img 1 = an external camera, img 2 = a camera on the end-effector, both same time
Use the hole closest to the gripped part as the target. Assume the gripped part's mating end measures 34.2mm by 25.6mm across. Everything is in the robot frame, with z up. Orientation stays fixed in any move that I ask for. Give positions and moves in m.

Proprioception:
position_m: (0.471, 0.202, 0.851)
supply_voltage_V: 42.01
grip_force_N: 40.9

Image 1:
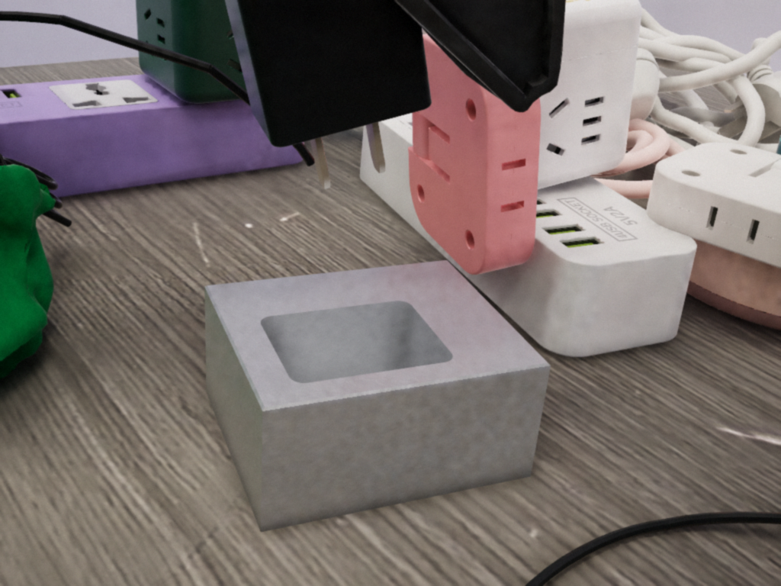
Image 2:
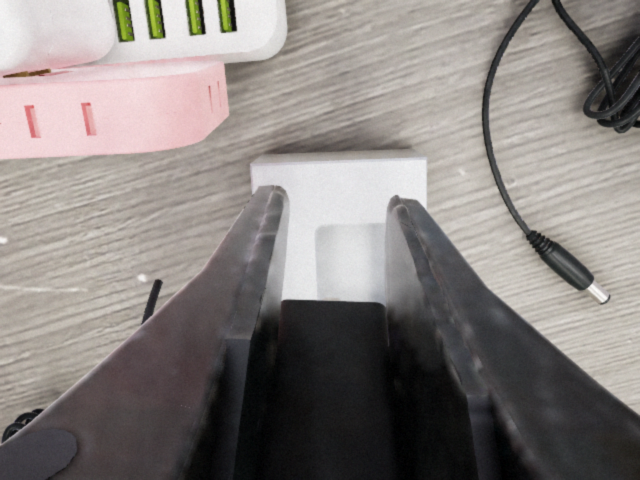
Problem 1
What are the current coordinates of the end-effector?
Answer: (0.471, 0.202, 0.851)
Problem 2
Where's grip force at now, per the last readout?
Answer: 40.9 N
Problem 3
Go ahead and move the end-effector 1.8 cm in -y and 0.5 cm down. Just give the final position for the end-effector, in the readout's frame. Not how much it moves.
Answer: (0.471, 0.184, 0.846)
